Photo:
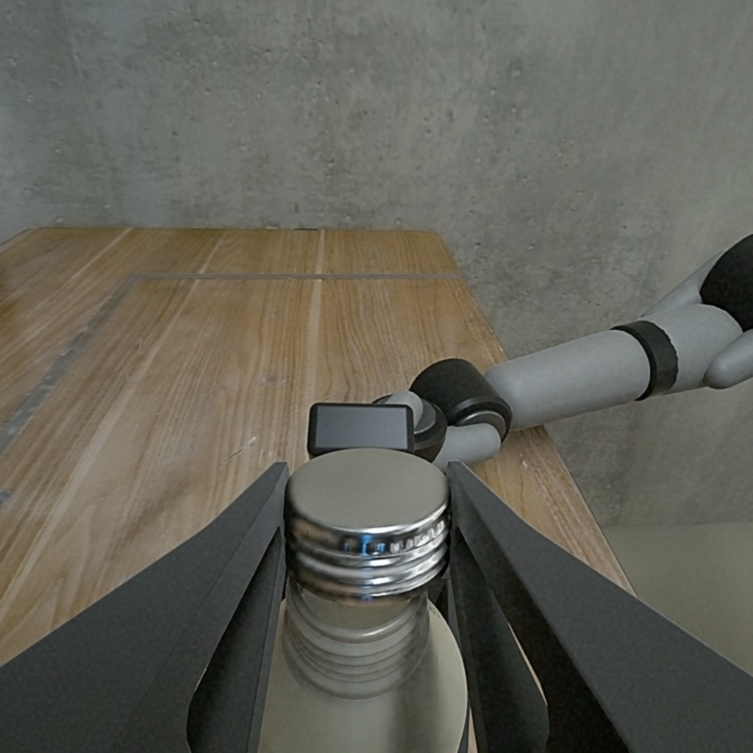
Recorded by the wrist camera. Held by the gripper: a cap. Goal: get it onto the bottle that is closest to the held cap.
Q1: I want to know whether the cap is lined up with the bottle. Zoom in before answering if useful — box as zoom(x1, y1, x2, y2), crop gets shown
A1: zoom(220, 450, 490, 720)
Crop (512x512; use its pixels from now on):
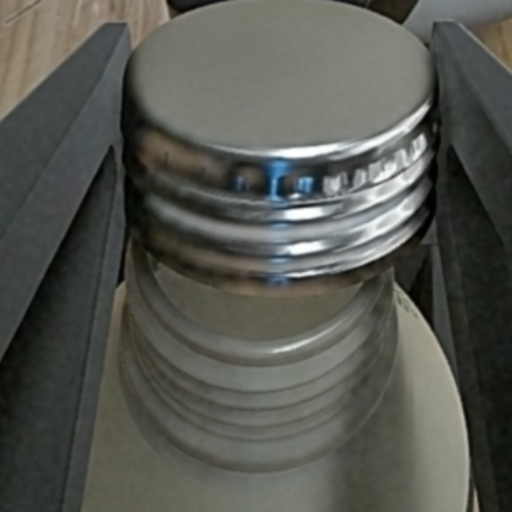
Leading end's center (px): [280, 182]
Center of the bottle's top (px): [261, 225]
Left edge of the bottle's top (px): [130, 223]
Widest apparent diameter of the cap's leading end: 315 px
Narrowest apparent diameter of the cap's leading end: 198 px
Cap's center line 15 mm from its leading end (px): [281, 74]
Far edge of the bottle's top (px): [265, 122]
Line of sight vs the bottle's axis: 35 deg
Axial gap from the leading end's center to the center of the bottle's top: 7.4 mm
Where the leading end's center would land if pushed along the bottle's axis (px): [279, 218]
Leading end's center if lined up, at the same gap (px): [262, 189]
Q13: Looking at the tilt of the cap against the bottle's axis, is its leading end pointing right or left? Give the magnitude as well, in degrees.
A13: Right, 1 deg
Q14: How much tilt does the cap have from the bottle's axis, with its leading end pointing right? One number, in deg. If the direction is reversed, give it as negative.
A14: 1
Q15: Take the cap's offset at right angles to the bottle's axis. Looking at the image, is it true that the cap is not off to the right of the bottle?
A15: No
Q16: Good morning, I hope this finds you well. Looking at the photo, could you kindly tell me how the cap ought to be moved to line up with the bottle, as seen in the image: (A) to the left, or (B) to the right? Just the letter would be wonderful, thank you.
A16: A
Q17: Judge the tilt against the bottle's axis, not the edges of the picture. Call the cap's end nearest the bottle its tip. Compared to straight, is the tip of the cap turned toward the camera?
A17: Yes
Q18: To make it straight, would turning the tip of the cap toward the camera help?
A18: No
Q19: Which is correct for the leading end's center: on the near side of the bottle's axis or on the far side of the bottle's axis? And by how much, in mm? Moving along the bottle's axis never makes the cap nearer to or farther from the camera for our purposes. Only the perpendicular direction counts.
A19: Far side, 1.0 mm
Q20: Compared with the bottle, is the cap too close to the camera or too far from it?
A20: Too far
